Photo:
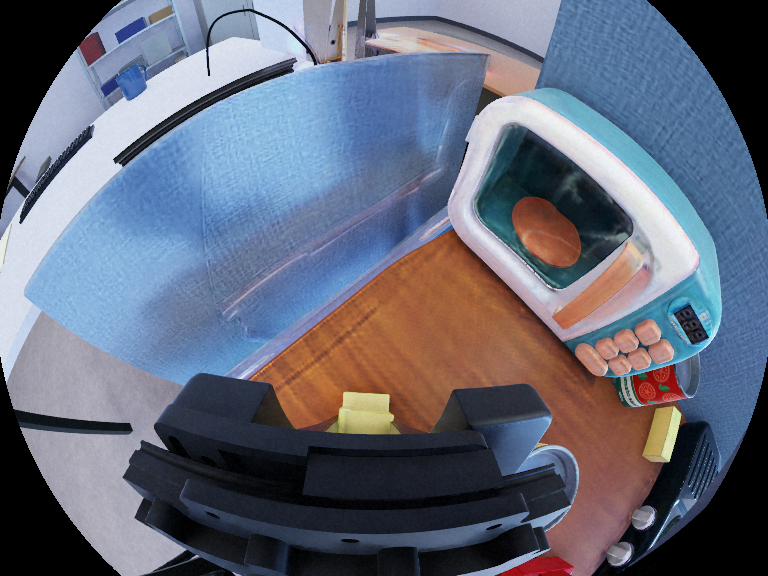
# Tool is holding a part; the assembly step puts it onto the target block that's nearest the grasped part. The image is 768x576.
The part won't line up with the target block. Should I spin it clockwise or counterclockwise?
Spin it 4° counterclockwise.
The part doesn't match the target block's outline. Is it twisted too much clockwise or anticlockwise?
clockwise
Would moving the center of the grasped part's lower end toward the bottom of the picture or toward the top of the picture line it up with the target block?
up
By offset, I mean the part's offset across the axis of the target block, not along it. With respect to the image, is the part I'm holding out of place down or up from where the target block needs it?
down
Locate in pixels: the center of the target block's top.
[365, 415]
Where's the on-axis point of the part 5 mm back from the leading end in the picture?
[363, 433]
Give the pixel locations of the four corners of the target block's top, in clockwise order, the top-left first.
[343, 391], [389, 393], [387, 437], [340, 435]
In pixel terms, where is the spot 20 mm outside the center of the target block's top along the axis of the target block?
[364, 417]
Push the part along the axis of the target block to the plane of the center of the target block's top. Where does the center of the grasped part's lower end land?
[364, 431]
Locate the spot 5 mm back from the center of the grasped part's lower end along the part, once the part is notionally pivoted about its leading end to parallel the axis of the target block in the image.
[363, 433]
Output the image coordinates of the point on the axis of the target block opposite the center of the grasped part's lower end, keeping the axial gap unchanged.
[365, 415]
